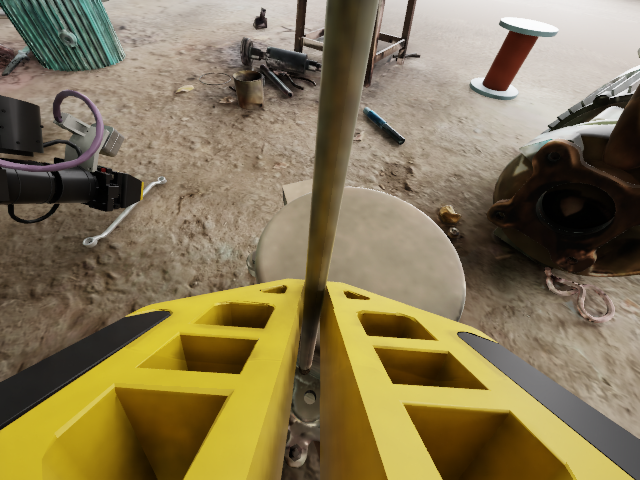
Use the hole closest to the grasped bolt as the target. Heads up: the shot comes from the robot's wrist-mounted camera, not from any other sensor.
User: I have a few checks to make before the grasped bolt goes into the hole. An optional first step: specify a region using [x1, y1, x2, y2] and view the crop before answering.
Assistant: [270, 330, 370, 430]
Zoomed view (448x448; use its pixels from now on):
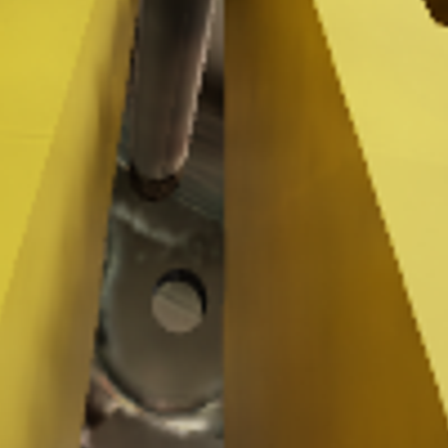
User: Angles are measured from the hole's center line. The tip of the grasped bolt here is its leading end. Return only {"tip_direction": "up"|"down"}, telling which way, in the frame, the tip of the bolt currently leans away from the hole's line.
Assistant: {"tip_direction": "down"}
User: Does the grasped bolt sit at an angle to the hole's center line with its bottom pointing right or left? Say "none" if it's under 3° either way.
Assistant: none
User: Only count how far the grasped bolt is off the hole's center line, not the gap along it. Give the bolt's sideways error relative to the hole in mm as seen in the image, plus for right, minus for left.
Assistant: -3 mm
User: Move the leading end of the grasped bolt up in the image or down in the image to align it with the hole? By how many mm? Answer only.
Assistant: down, 8 mm
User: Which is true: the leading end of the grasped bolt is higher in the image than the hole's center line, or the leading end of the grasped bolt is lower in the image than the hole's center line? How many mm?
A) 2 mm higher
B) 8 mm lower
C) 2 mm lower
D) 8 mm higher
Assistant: D
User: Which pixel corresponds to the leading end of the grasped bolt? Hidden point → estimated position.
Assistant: [154, 174]
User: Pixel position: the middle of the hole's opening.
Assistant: [179, 300]
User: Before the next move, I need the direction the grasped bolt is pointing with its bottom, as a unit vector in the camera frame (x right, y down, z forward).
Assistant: [-0.09, 0.69, 0.72]
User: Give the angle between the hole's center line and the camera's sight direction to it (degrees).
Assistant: 7°
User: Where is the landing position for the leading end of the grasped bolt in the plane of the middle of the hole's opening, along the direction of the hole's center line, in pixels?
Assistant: [150, 216]
